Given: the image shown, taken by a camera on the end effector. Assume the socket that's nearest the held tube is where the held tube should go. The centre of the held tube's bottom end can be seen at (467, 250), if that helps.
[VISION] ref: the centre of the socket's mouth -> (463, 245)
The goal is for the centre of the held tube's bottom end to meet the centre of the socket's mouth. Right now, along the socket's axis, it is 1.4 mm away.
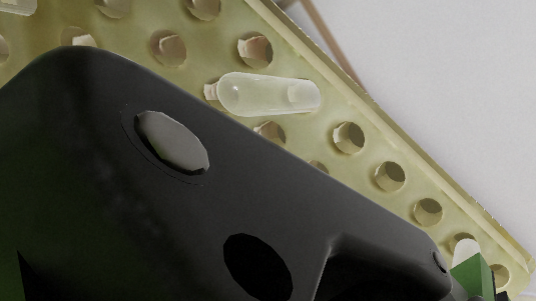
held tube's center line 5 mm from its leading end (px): (467, 254)
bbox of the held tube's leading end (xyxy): [454, 238, 480, 262]
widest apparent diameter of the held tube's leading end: 26 px
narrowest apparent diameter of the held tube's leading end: 24 px
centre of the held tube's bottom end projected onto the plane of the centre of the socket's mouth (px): (467, 249)
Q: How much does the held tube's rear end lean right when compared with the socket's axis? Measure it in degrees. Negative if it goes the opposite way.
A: -1
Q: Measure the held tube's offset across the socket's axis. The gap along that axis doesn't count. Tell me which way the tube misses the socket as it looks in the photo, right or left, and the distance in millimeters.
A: Right, 1.9 millimeters
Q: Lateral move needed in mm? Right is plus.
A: -1.9 mm
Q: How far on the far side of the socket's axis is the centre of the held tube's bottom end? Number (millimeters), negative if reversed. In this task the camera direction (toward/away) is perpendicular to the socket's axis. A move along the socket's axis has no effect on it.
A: 1.7
